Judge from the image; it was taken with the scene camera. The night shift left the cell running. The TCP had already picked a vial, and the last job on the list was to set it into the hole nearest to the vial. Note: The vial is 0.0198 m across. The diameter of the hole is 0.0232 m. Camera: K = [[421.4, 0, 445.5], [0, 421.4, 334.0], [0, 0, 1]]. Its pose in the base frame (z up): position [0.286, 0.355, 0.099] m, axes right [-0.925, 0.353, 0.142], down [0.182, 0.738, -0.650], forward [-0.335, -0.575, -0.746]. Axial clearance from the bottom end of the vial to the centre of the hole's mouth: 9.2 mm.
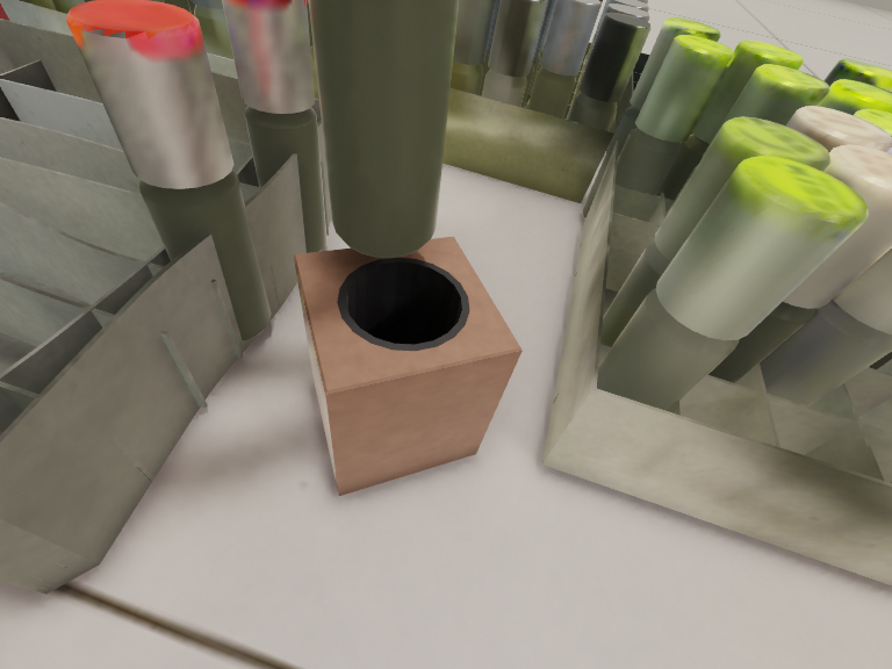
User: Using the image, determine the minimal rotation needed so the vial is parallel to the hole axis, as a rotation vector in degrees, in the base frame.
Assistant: [-2, -2, 0]
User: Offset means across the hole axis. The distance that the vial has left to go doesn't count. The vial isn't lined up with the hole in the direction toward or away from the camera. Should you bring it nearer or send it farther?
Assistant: Nearer
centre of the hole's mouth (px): [405, 299]
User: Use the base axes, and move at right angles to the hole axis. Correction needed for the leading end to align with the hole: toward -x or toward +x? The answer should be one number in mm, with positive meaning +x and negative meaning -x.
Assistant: -1.4
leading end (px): [385, 230]
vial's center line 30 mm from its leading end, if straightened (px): [392, 59]
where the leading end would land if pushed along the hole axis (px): [383, 266]
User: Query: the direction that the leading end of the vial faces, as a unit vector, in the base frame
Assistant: [-0.03, 0.03, -1.00]
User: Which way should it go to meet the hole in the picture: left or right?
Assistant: Right
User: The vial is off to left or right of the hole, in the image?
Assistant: Left
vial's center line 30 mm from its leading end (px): [385, 57]
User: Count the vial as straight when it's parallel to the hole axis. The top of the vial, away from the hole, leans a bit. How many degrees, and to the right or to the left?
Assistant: 2° to the left
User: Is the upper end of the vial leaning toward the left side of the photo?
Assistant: Yes
